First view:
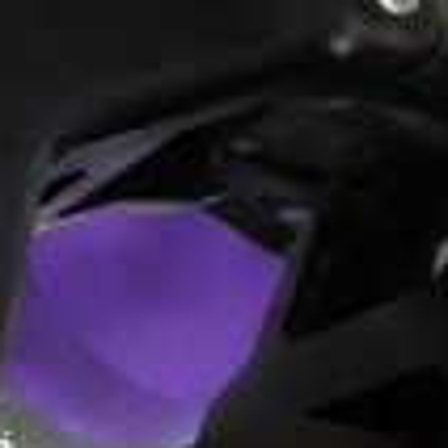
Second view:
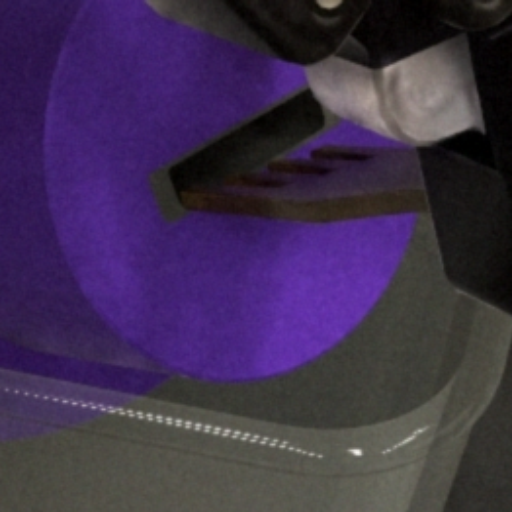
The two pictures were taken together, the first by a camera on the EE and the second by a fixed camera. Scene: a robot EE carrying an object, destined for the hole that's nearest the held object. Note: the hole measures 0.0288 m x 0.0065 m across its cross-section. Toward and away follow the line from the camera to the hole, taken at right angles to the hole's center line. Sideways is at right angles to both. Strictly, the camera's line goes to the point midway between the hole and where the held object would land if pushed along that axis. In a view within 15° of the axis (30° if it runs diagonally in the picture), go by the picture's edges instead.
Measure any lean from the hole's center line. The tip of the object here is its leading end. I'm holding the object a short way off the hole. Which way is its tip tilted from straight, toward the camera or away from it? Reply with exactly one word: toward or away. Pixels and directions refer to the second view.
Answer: away

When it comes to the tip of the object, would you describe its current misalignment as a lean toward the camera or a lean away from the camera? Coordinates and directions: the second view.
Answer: Away

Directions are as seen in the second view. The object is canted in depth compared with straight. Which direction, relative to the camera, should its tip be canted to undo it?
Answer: Toward the camera

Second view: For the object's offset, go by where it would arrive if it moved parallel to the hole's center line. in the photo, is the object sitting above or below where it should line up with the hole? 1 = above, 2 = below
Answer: 2

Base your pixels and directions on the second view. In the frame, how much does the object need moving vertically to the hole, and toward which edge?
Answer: 4.2 mm, toward the top edge

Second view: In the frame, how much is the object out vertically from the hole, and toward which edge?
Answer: 4.2 mm, toward the bottom edge

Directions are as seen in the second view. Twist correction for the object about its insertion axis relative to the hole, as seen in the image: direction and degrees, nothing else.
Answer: counterclockwise 10°

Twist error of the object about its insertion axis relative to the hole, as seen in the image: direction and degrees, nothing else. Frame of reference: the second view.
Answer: clockwise 10°

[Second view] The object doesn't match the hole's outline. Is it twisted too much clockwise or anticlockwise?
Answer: clockwise
